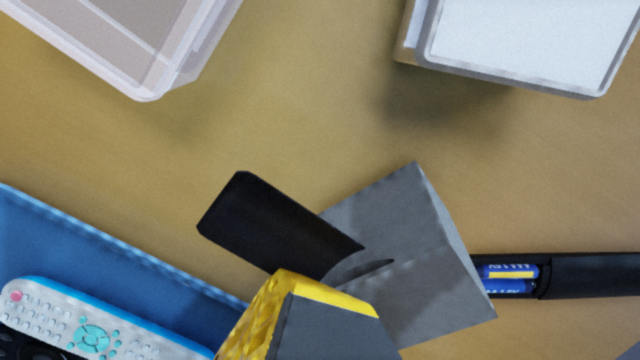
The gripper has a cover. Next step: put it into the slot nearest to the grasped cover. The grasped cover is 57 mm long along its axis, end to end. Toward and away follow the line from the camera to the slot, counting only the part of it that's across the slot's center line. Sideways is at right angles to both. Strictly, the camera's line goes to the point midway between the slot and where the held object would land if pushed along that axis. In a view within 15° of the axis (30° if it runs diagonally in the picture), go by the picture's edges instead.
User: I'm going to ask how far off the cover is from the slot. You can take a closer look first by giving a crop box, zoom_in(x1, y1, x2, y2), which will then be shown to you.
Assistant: zoom_in(170, 100, 430, 360)
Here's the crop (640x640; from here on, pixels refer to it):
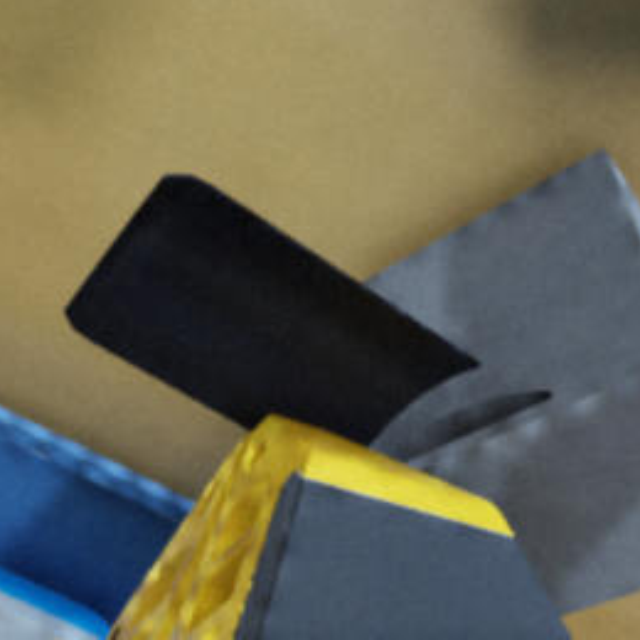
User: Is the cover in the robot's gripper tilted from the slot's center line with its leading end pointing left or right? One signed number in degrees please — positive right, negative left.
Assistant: +17
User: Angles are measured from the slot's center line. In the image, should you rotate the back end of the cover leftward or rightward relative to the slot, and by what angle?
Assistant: Rightward, 17°
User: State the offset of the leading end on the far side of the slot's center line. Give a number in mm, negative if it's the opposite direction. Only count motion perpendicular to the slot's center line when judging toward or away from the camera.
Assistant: +3.1
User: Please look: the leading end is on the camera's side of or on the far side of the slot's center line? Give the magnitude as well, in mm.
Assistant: far side, 3.1 mm
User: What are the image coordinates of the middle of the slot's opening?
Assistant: [453, 426]
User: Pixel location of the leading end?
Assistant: [407, 415]
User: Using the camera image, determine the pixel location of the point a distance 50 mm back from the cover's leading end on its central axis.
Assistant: [155, 263]
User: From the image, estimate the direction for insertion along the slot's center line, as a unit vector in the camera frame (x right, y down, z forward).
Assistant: [0.58, 0.76, 0.29]
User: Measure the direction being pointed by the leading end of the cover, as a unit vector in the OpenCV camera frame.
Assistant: [0.79, 0.55, 0.28]
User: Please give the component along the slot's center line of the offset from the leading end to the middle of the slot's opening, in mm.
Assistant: 5.7 mm
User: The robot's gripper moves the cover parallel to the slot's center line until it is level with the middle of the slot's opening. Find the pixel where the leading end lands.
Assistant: [426, 437]
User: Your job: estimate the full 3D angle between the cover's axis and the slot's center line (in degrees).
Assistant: 17°
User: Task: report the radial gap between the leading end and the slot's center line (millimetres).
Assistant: 5.7 mm
